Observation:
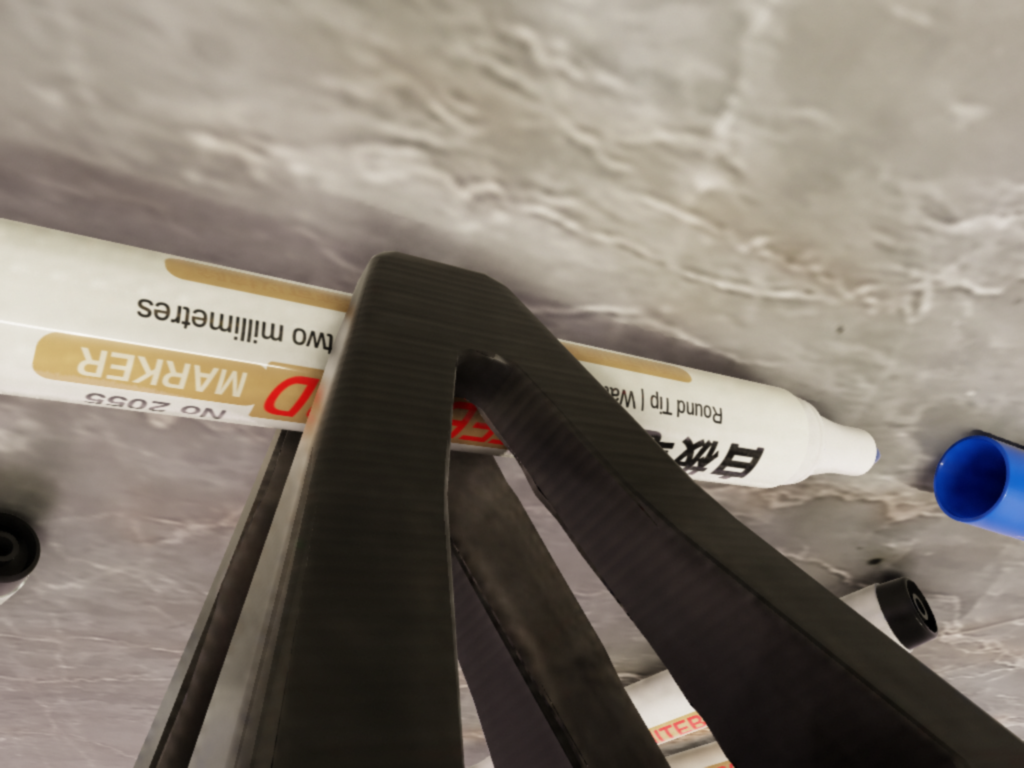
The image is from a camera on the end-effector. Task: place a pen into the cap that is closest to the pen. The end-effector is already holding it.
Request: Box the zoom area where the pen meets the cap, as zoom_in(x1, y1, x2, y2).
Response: zoom_in(640, 250, 1020, 630)
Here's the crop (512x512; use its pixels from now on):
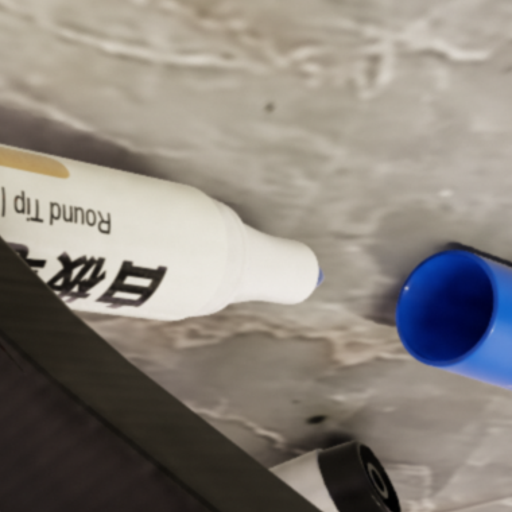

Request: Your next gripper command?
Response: Tilt the pen's tail end 5.3° toward the top of the picture and 12.4° to the far side, pivoting on its leading end. Then slide it straight in.
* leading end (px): (319, 277)
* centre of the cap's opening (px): (444, 307)
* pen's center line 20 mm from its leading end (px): (197, 256)
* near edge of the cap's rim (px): (487, 321)
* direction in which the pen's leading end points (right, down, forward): [0.83, 0.15, 0.53]
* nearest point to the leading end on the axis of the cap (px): (313, 263)
